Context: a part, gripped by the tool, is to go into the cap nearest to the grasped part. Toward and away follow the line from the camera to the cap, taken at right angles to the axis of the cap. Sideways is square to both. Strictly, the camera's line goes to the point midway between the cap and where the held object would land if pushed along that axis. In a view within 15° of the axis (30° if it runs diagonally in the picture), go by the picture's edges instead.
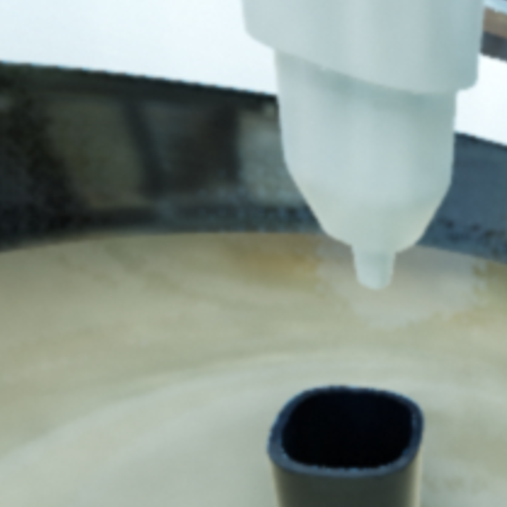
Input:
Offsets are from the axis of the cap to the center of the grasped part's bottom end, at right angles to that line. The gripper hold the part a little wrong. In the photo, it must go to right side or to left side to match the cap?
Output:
Left side

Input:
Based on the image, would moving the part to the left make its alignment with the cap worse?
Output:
No

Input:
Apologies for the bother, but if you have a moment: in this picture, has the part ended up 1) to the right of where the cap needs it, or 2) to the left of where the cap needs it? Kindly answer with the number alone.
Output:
1

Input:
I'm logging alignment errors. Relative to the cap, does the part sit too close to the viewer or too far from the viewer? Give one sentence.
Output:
It sits too far from the viewer.

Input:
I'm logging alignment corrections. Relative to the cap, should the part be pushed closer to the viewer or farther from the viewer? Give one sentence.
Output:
It should be pushed closer to the viewer.

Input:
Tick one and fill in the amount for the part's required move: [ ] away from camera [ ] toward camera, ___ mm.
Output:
Toward camera, 6.3 mm
